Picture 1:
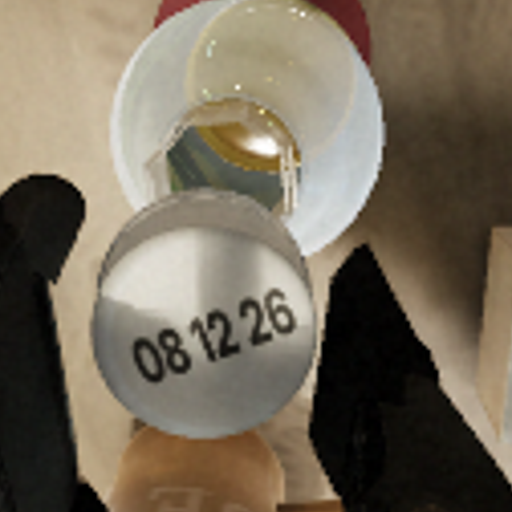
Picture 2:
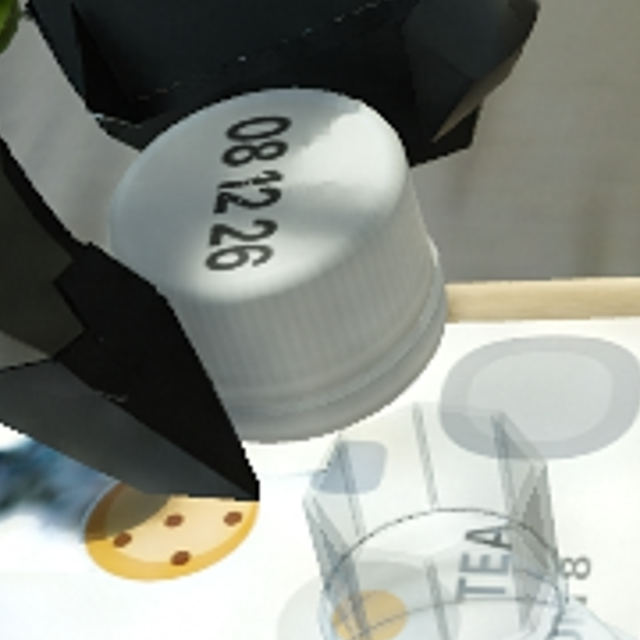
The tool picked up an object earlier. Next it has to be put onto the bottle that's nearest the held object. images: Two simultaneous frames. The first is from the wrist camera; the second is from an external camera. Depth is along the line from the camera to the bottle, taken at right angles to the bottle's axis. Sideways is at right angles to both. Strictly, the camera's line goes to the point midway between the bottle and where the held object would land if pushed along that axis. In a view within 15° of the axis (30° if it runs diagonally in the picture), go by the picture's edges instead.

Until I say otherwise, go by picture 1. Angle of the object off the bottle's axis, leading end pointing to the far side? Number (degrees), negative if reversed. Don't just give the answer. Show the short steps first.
Leading end at (205, 289)
20 mm back along its center line: (205, 336)
If it were straight, that would be at (187, 338)
The difference has a component of 7.8 px to the near side
At about 6.95 px/mm, that's 7.8 / 6.95 = 1.1 mm
Its back end leans asin(1.1 / 20) = 3° that way, so its leading end points to the far side
So: +3

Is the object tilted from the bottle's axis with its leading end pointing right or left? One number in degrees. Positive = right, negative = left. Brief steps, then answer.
Leading end at (205, 289)
20 mm back along its center line: (205, 336)
If it were straight, that would be at (187, 338)
The difference has a component of 15.8 px right
At about 7.56 px/mm, that's 15.8 / 7.56 = 2.1 mm
Its back end leans asin(2.1 / 20) = 6° that way, so its leading end points left
So: -6

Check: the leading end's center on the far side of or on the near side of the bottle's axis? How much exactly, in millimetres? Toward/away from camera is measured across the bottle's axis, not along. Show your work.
Picture 1: leading end at (205, 289), bottle at (218, 190)
Picture 2: leading end at (299, 335), bottle at (421, 479)
Let g be the gap along the axis, d the offset away from picture 1's camera, and s the offset to the right in picture 1
s ≈ 4.0 mm
In picture 1 it looks 14.6 mm out along the axis: 0.23 g + 0.97 d - 0.06 s = 14.6
In picture 2 it looks 17.6 mm out along the axis: 0.75 g + 0.54 d - 0.39 s = 17.6
Solving: g = 17.5 mm, d = 11.1 mm
So: Far side, 11.1 mm
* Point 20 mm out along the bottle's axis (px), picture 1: (205, 219)
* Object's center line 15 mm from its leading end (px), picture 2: (265, 229)
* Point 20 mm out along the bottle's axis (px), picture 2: (394, 335)
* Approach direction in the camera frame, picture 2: [0.23, 0.66, 0.71]
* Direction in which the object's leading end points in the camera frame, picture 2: [0.28, 0.57, 0.77]
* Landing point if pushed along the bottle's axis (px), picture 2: (328, 458)
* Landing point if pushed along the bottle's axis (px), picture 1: (216, 256)

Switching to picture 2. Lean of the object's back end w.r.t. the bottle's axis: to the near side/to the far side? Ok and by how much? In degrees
Near side, 6 degrees

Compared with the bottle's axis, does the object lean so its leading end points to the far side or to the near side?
Far side
